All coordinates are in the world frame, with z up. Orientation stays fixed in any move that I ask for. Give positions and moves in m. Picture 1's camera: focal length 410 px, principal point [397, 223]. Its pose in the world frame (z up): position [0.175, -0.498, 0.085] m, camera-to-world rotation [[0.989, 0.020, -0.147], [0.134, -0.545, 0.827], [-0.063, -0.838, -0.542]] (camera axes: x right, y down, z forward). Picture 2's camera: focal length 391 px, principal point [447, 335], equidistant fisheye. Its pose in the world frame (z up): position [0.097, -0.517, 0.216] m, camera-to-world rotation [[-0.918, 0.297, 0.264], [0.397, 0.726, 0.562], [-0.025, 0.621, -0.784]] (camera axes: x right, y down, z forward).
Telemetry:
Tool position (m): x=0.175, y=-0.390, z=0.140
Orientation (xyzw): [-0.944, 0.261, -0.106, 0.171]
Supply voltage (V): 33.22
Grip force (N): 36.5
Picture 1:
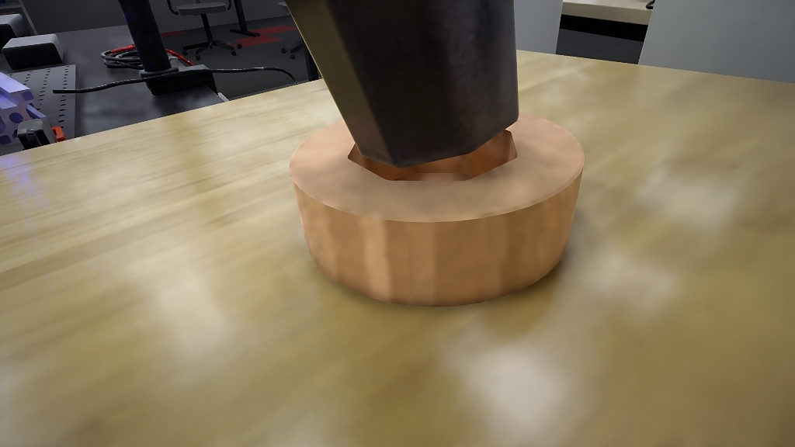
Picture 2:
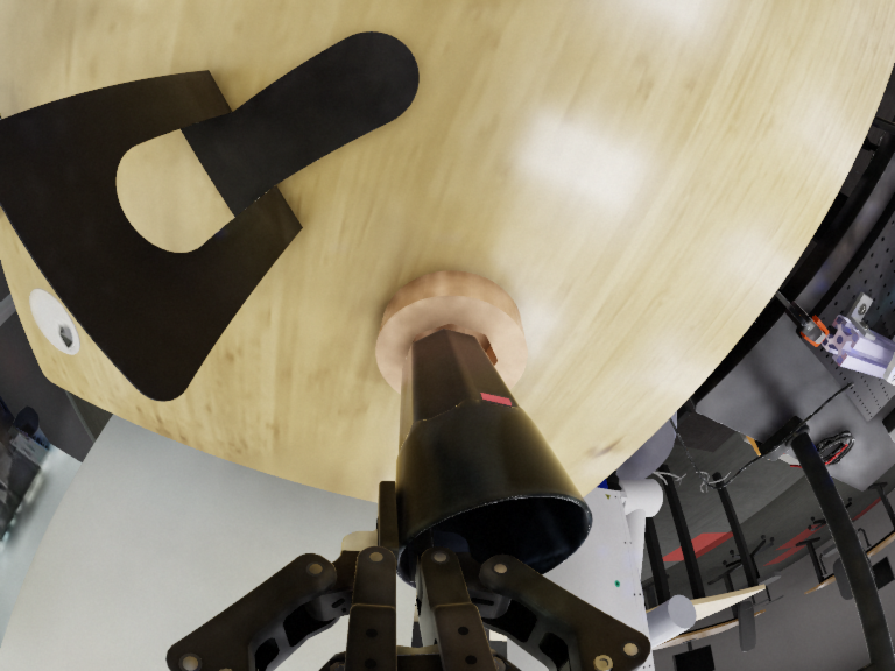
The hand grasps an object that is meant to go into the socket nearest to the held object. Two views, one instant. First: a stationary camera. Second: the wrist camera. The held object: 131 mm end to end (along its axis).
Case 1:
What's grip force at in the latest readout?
36.5 N
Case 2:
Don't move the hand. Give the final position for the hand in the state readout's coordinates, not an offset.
x=0.175, y=-0.390, z=0.140
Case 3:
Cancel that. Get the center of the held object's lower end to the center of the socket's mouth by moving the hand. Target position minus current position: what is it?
x=-0.002, y=0.005, z=-0.008
